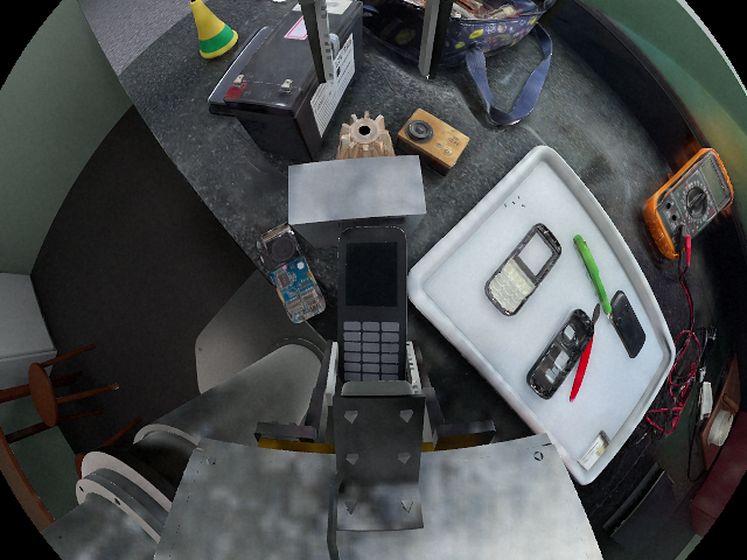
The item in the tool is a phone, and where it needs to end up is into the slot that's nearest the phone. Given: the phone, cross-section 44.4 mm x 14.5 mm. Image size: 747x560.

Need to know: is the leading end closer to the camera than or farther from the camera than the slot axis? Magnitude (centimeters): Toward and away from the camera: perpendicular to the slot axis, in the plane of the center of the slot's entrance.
Hard to tell from this view: probably between 1.5 cm closer and 0.1 cm closer. I'd look again from closer, or from another side.
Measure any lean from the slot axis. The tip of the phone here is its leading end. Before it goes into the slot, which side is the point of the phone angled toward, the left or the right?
It's angled toward the right.
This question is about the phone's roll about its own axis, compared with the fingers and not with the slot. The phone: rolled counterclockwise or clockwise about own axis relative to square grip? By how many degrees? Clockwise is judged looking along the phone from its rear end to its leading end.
counterclockwise, 9°
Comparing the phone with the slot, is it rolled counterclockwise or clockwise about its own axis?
counterclockwise
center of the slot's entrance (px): x=373, y=222
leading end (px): x=373, y=228
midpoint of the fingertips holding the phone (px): x=372, y=348
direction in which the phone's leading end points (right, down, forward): [0.01, -1.00, 0.05]
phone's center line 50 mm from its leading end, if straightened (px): x=379, y=305
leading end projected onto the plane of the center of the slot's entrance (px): x=372, y=221
